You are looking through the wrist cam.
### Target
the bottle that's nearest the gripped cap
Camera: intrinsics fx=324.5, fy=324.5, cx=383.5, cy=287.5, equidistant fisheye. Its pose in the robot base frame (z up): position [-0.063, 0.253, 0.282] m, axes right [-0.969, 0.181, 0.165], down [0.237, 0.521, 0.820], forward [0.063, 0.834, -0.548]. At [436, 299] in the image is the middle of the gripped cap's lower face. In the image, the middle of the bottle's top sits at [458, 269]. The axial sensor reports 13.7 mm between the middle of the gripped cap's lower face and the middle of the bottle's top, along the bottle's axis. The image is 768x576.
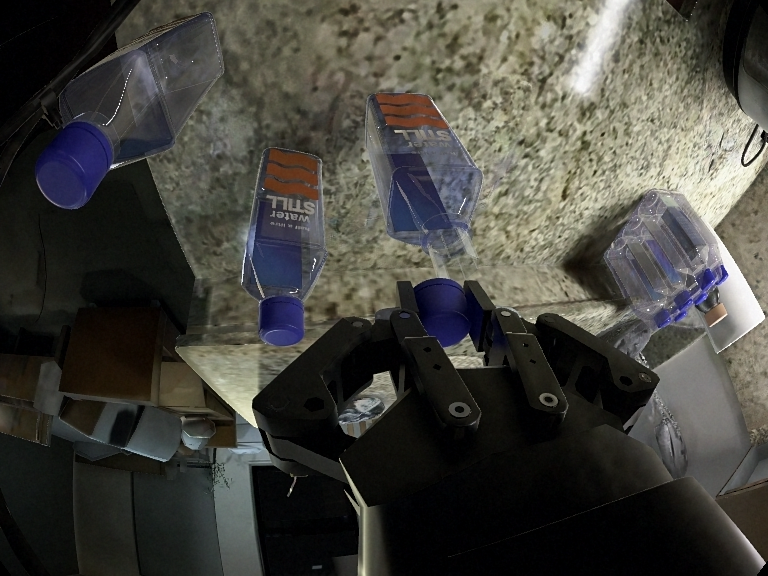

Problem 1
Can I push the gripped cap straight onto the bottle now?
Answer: No. Swing the gripped cap's tail end 3.8° to the right and 14.1° away from the viewer, pivoting on its leading end. Shift the gripped cap 16.8 mm to the right. Then guide it straight on.

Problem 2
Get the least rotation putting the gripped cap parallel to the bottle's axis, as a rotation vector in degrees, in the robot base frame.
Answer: [-13, -6, 0]

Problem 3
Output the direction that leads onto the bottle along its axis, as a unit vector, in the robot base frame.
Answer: [0.00, 0.00, -1.00]

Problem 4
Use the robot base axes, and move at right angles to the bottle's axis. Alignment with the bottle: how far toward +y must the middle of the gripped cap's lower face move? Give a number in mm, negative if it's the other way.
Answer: -2.9

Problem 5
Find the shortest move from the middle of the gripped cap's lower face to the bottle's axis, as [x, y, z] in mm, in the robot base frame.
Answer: [-16.6, -2.9, 0.0]

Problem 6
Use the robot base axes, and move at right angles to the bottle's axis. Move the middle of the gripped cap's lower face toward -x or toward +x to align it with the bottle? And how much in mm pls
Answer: -x, 16.6 mm
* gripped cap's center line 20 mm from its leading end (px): [441, 328]
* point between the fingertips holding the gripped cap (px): [435, 299]
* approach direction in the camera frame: [-0.17, -0.82, 0.55]
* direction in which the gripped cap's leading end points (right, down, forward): [-0.02, -0.70, 0.72]
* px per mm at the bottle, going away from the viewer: 1.0
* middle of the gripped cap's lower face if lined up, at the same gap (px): [465, 289]
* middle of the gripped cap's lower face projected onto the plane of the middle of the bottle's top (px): [429, 279]
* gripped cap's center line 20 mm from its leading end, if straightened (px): [445, 332]
